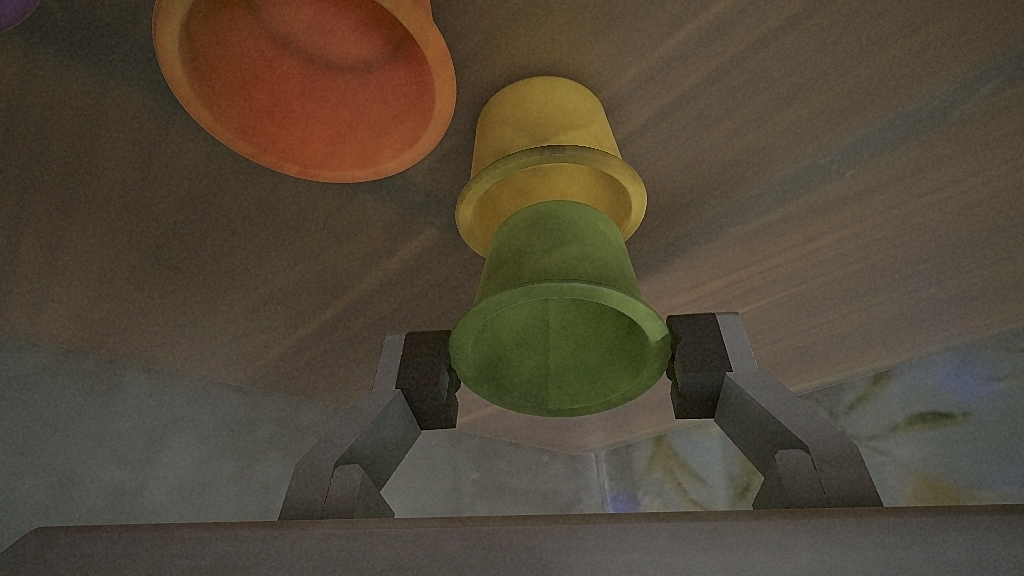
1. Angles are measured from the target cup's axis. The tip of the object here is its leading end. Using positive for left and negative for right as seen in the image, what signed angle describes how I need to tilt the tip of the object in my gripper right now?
4°

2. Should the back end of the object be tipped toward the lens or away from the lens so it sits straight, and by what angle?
Away from the lens, 14°

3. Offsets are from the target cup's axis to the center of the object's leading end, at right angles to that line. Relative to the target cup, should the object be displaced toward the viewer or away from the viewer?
Away from the viewer
